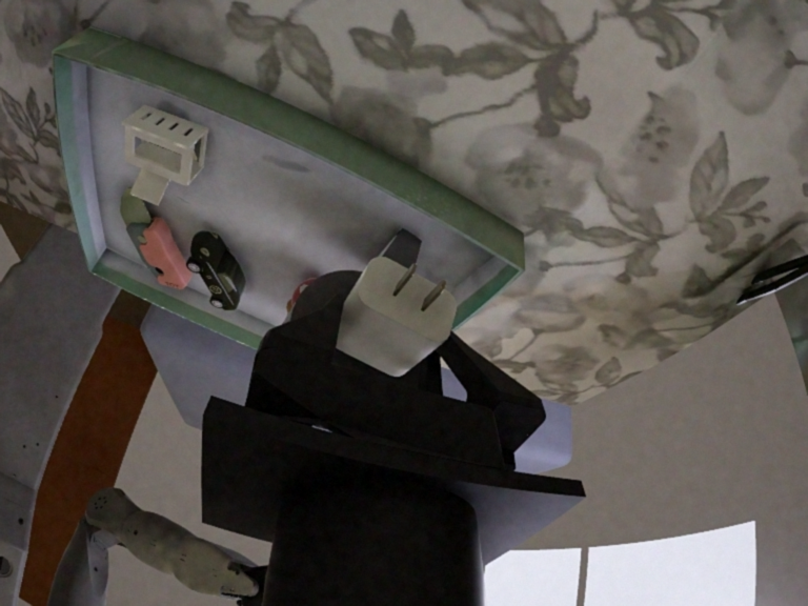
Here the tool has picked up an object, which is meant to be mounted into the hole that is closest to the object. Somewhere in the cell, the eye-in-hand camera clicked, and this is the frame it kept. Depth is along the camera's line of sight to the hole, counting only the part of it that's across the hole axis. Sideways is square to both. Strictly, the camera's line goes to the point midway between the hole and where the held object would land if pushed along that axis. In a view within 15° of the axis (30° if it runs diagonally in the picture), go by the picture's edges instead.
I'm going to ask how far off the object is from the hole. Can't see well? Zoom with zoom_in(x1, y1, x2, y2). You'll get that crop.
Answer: zoom_in(280, 240, 520, 480)
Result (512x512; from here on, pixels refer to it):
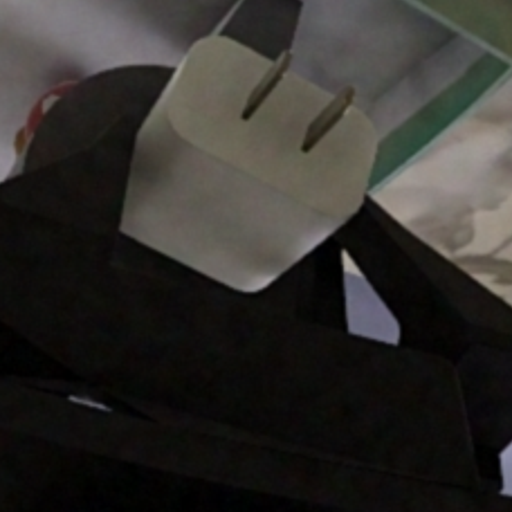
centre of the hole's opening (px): [182, 206]
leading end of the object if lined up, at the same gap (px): [193, 196]

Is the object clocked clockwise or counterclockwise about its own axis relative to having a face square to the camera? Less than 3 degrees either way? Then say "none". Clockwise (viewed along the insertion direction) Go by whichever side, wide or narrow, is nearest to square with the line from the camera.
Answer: counterclockwise

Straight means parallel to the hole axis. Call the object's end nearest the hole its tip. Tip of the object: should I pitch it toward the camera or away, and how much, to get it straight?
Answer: Toward, 3°

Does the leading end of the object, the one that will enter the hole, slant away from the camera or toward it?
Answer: away
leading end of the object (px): [198, 214]

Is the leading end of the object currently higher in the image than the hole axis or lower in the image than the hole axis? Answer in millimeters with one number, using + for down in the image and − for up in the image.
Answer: 3.7

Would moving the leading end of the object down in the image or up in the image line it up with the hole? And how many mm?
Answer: up, 3.7 mm

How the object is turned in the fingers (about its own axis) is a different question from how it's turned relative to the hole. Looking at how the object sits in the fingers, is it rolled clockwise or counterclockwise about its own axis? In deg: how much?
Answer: clockwise, 9 degrees

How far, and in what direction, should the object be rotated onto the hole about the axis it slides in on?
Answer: 2 degrees clockwise

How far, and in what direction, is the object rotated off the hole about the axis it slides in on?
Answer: 2 degrees counterclockwise
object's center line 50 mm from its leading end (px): [296, 102]
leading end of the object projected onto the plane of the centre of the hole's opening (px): [187, 223]
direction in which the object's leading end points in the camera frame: [-0.41, 0.47, 0.78]
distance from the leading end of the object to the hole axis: 4.3 mm
